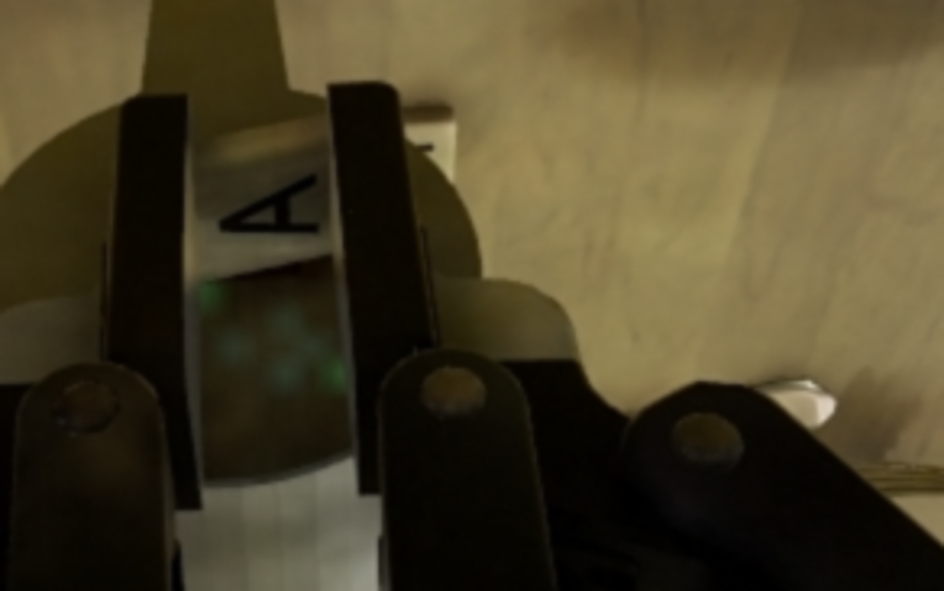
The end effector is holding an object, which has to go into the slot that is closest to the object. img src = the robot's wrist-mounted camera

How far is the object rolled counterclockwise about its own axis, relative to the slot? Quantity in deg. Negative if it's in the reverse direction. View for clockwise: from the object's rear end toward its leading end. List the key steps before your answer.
Across its leading end, its midline runs from [181, 274] to [343, 238]
Matched to the slot, that would run from [179, 260] to [347, 253]
So it's rolled about 13° counterclockwise
=> 13

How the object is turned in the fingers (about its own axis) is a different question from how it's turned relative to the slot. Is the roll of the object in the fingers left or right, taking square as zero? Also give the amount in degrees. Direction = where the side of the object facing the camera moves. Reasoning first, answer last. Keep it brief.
Across its leading end, its midline runs from [181, 274] to [343, 238]
Square in the fingers, that would run from [179, 260] to [347, 253]
So it's rolled about 13° right
=> Right, 13°

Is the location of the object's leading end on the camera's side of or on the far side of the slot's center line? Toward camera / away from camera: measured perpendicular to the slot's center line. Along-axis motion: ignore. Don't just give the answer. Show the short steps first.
Leading end at [263, 256], slot at [217, 259]
Gap along the axis ≈ 3.5 mm
Pushed straight in, it lands at [264, 276]
Its miss has a component of 21.0 px towards the camera
Scale that way ≈ 6.62 px/mm
Offset = 21.0 / 6.62 = 3.2 mm
=> Camera's side

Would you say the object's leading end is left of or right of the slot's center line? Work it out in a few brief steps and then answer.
Leading end at [263, 256], slot at [217, 259]
Gap along the axis ≈ 3.5 mm
Pushed straight in, it lands at [264, 276]
Its miss has a component of 45.7 px right
Scale that way ≈ 8.62 px/mm
Offset = 45.7 / 8.62 = 5.3 mm
=> Right

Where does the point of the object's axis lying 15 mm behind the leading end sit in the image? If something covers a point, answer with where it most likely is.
[257, 169]

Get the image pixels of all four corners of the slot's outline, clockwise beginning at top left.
[132, 244], [301, 236], [304, 273], [130, 281]

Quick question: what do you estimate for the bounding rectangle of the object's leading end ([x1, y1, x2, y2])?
[177, 223, 349, 290]

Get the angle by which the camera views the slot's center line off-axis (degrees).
40°

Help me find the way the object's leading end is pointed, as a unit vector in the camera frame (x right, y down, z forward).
[0.09, 0.69, 0.72]

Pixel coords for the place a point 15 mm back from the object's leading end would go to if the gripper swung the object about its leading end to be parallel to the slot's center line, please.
[257, 165]
